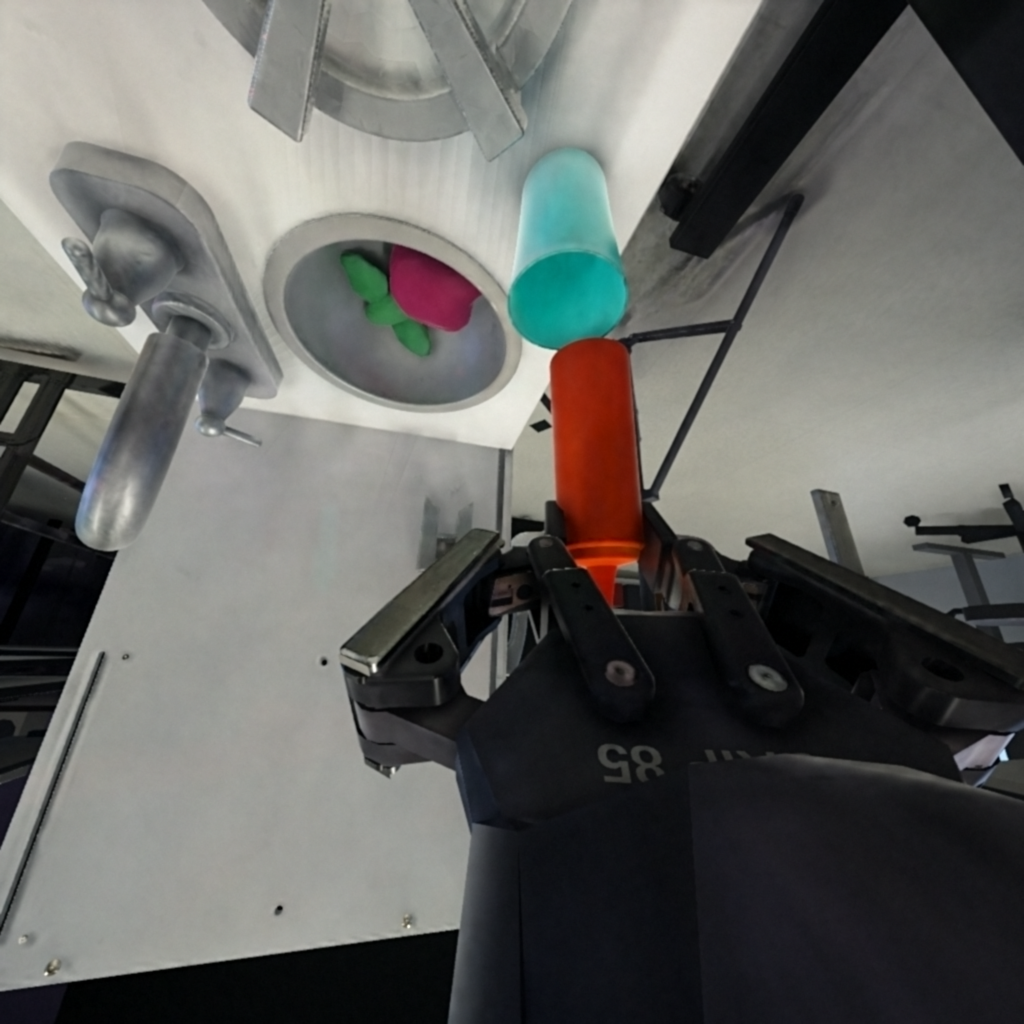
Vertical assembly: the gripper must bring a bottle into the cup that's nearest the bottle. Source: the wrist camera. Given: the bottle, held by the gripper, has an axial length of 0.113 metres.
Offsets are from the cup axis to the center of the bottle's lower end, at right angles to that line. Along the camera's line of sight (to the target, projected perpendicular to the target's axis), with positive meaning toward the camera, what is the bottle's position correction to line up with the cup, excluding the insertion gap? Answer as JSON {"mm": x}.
{"mm": 25.6}

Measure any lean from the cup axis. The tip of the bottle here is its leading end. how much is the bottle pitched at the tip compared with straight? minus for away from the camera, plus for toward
+7°

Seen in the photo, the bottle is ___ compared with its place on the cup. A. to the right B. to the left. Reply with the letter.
A

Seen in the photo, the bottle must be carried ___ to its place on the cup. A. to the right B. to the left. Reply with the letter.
B
